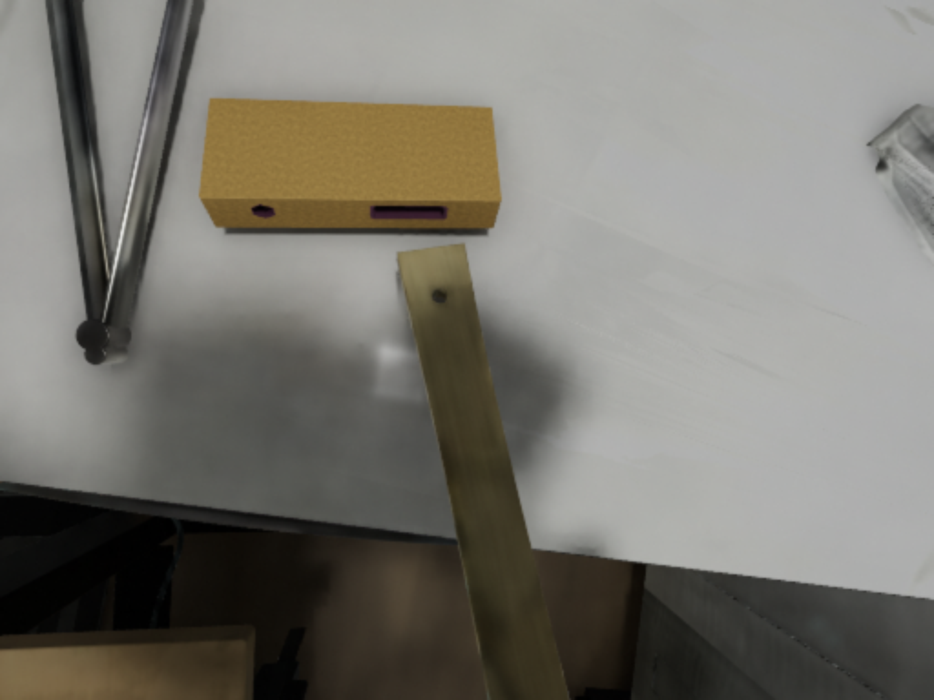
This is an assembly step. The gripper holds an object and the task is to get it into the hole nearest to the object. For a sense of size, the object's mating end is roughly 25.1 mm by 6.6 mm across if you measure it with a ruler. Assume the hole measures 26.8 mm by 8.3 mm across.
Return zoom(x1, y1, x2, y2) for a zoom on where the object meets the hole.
zoom(200, 170, 570, 540)
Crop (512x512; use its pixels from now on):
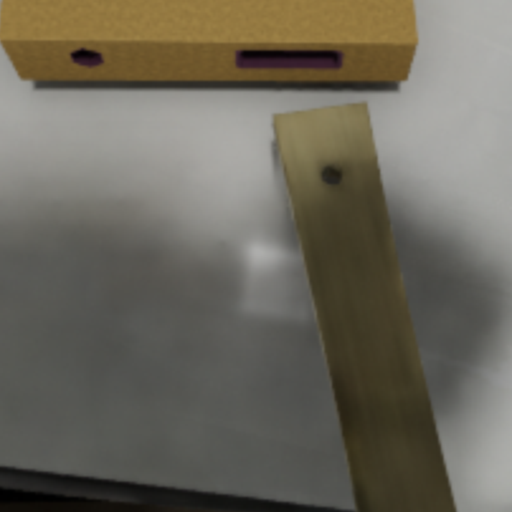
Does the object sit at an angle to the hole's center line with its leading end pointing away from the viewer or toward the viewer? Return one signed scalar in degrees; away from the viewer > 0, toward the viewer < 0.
4
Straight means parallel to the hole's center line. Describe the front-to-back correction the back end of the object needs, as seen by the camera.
Leaning away from the camera
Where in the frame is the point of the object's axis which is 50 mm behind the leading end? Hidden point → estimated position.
(358, 287)
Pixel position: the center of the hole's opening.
(289, 59)
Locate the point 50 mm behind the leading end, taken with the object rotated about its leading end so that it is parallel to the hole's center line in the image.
(328, 295)
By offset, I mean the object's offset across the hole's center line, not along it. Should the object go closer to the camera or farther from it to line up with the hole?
Farther
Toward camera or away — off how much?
3.9 mm toward the camera.
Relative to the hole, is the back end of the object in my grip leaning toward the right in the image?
Yes
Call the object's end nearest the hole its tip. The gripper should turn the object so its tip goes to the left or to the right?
So the tip goes to the right.
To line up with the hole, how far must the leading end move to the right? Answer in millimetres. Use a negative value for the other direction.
-7.3
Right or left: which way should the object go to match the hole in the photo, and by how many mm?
Left, 7.3 mm
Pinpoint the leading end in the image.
(319, 111)
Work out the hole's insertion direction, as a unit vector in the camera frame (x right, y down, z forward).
[-0.07, -0.94, 0.34]
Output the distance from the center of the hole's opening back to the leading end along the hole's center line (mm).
18.7 mm
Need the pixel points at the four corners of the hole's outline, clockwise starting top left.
(239, 50), (339, 51), (337, 68), (240, 67)
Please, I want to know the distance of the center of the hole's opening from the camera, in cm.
22.1 cm
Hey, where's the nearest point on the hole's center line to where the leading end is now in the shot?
(291, 120)
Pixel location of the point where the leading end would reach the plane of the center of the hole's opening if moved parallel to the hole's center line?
(316, 50)
